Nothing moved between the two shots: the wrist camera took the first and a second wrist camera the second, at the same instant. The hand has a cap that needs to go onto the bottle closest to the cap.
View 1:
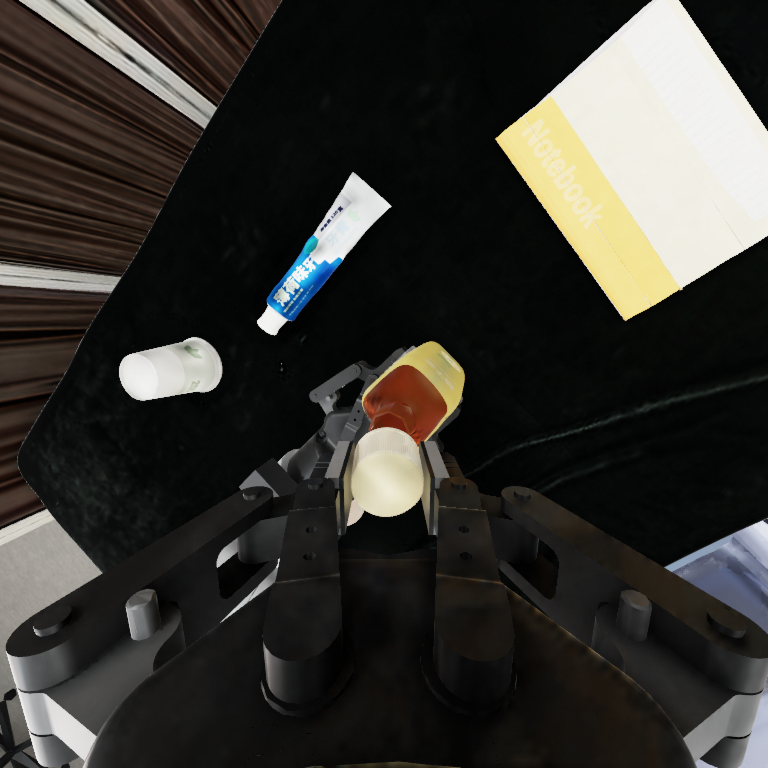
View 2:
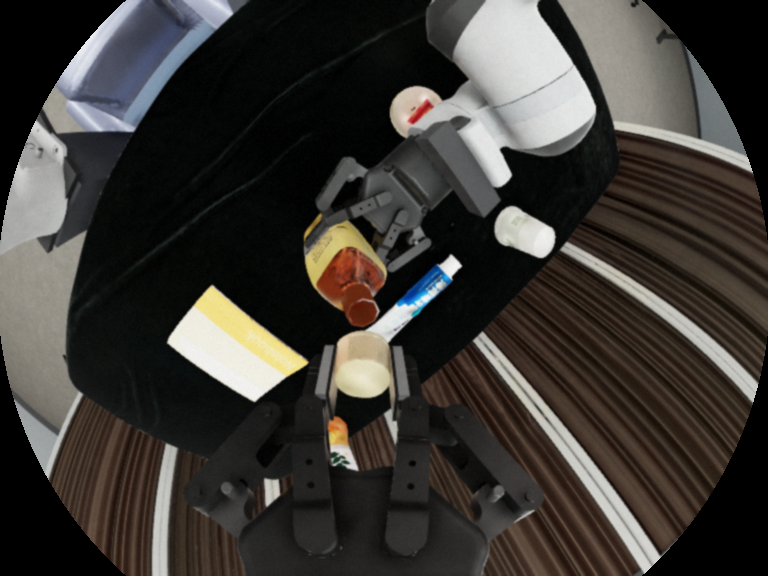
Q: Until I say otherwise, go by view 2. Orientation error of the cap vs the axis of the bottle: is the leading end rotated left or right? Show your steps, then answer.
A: Leading end at (363, 350)
20 mm back along its center line: (362, 373)
If it were straight, that would be at (371, 373)
The difference has a component of 8.2 px left
At about 1.86 px/mm, that's 8.2 / 1.86 = 4.4 mm
Its tail end leans asin(4.4 / 20) = 13° that way, so its leading end points right
=> Right
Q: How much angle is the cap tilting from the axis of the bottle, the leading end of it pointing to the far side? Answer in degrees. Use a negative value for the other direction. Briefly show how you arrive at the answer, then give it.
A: Leading end at (363, 350)
20 mm back along its center line: (362, 373)
If it were straight, that would be at (371, 373)
The difference has a component of 2.7 px to the near side
At about 1.23 px/mm, that's 2.7 / 1.23 = 2.2 mm
Its tail end leans asin(2.2 / 20) = 6° that way, so its leading end points to the far side
=> +6
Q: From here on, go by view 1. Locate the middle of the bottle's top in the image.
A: (388, 431)
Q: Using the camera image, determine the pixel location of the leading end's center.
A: (387, 457)
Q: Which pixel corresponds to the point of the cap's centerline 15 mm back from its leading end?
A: (387, 473)
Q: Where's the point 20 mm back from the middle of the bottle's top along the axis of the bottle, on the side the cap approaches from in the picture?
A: (379, 443)
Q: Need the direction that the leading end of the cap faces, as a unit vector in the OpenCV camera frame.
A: [0.01, -0.25, 0.97]
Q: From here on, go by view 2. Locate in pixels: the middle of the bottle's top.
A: (362, 313)
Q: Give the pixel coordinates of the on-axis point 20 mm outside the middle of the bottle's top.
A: (369, 330)
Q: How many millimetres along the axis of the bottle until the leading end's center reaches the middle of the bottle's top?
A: 37.1 mm
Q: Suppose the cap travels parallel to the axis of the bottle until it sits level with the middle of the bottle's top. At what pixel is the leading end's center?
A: (351, 315)
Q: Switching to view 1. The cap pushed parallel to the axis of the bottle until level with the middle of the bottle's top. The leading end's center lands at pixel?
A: (403, 431)
